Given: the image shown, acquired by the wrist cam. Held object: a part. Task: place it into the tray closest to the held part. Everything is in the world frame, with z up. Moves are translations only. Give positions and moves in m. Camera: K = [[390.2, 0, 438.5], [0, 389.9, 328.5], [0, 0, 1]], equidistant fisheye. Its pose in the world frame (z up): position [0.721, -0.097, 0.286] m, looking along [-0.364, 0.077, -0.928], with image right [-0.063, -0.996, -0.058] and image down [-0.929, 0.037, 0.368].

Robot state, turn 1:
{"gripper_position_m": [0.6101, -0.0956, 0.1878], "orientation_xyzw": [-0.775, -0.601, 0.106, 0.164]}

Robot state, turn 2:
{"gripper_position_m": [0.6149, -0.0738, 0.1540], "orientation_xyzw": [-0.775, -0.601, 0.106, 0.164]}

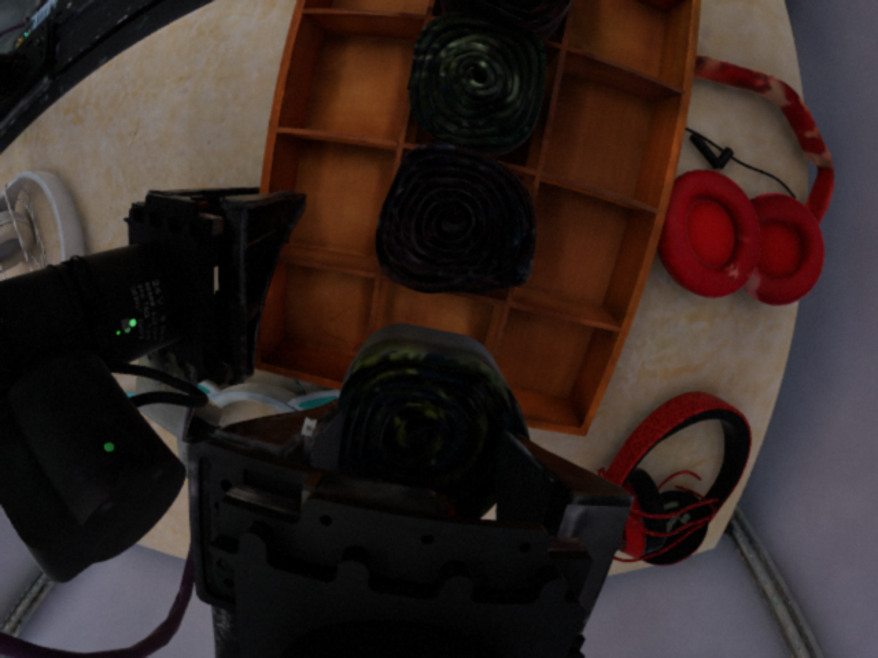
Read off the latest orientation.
[-0.775, -0.601, 0.106, 0.164]
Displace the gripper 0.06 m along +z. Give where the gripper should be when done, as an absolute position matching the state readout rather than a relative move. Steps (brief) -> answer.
Now at [0.6149, -0.0738, 0.1540]
Move by [0.0000, 0.0000, 0.0600]
x: 0.6149 + 0.0000 = 0.6149
y: -0.0738 + 0.0000 = -0.0738
z: 0.1540 + 0.0600 = 0.2140
Final answer: [0.6149, -0.0738, 0.2140]
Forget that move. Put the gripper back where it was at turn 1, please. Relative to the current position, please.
[-0.0048, -0.0218, 0.0338]
